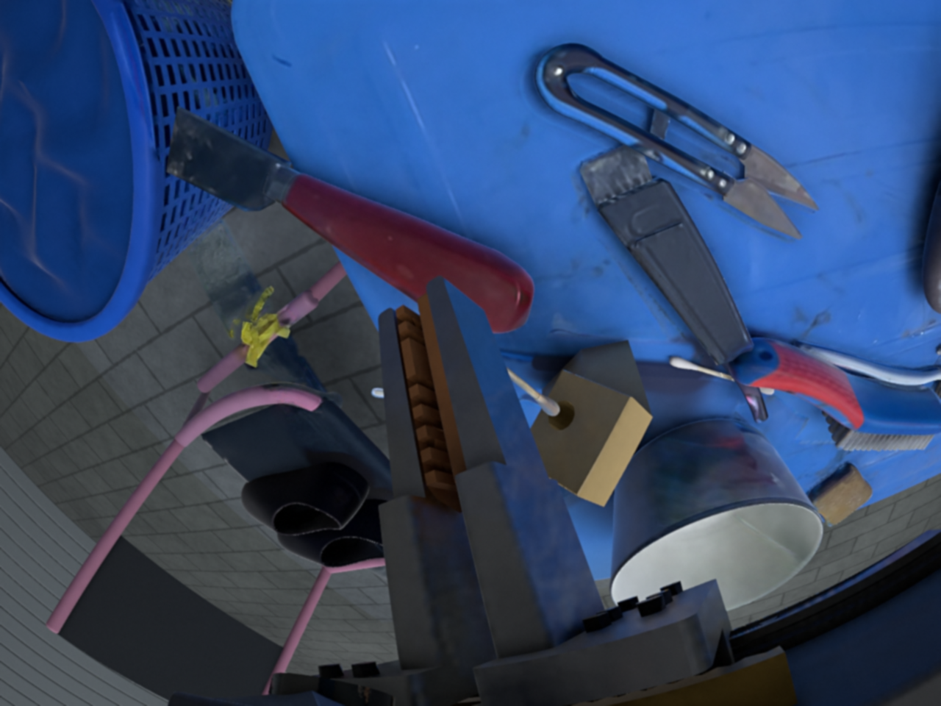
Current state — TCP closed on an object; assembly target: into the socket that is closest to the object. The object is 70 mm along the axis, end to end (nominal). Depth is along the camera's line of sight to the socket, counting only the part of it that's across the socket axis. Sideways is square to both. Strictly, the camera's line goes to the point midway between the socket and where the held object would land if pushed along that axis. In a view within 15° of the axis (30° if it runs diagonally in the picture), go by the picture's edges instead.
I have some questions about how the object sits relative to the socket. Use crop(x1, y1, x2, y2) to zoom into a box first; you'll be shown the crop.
crop(470, 350, 580, 460)
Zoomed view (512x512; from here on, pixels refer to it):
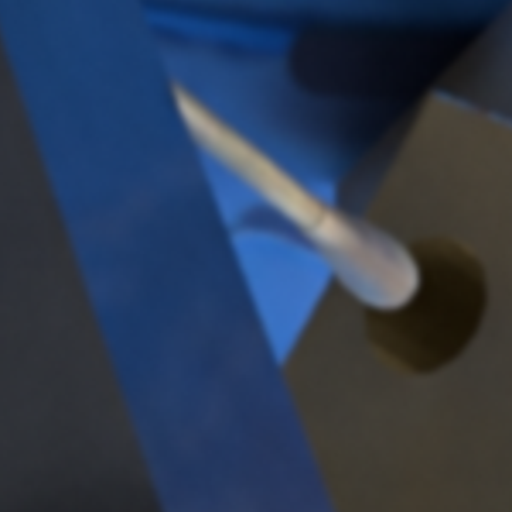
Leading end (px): (398, 286)
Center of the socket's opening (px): (425, 305)
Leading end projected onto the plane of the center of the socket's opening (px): (447, 319)
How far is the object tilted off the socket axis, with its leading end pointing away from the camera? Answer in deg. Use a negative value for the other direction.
8
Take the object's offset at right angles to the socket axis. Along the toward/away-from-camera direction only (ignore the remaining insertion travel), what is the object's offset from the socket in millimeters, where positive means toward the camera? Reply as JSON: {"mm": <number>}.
{"mm": 2.4}
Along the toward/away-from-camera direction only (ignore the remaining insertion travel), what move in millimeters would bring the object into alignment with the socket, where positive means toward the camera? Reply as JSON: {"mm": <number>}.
{"mm": -2.4}
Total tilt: 9 degrees
